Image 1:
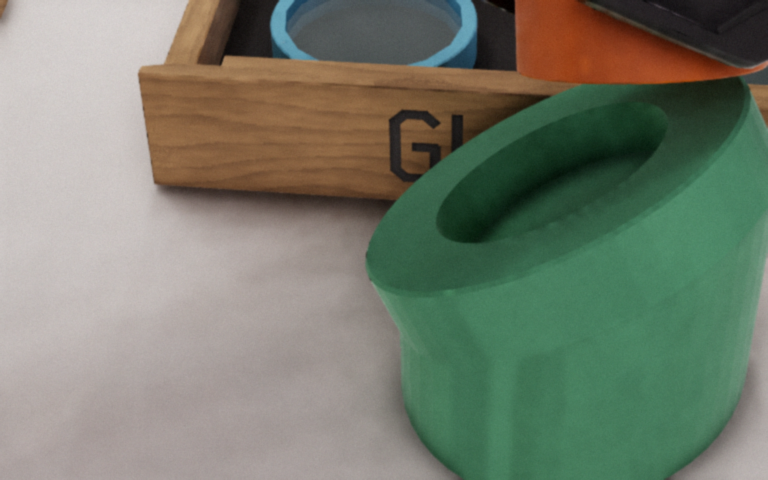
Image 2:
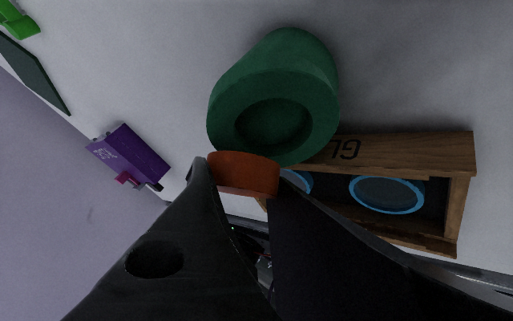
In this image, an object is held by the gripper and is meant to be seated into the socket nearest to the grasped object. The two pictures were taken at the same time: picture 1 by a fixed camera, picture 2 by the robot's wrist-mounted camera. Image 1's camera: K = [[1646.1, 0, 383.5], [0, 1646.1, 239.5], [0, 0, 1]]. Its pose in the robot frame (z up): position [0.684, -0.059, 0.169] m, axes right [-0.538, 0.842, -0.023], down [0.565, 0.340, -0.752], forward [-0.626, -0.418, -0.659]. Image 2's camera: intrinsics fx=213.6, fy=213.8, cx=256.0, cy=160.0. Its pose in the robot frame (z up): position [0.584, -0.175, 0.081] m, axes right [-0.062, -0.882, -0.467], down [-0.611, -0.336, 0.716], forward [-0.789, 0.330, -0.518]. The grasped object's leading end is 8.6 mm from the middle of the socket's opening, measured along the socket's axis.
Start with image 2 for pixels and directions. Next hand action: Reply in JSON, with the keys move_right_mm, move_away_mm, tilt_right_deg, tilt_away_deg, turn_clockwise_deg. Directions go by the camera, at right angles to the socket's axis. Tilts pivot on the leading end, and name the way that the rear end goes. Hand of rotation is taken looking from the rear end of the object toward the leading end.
{"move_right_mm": 15.2, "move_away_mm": -10.8, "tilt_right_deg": 13, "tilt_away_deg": -23, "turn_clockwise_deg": 0}

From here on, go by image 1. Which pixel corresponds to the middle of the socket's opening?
x=549, y=170

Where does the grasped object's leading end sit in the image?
x=641, y=67

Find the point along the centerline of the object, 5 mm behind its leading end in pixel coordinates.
x=641, y=32

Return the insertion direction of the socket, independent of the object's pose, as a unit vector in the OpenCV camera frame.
[0.46, 0.82, 0.35]

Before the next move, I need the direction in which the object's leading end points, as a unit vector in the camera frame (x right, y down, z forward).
[0.05, 0.97, 0.23]

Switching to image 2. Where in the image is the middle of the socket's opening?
x=273, y=131

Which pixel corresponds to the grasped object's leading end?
x=244, y=162

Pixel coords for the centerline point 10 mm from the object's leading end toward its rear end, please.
x=240, y=182

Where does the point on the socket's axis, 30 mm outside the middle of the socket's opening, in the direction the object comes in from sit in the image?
x=281, y=185

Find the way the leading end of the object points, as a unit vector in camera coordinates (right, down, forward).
[0.15, -0.96, 0.25]

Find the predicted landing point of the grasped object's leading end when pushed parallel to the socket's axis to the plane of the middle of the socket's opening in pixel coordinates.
x=243, y=149

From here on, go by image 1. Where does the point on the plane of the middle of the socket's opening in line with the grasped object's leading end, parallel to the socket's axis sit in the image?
x=665, y=117
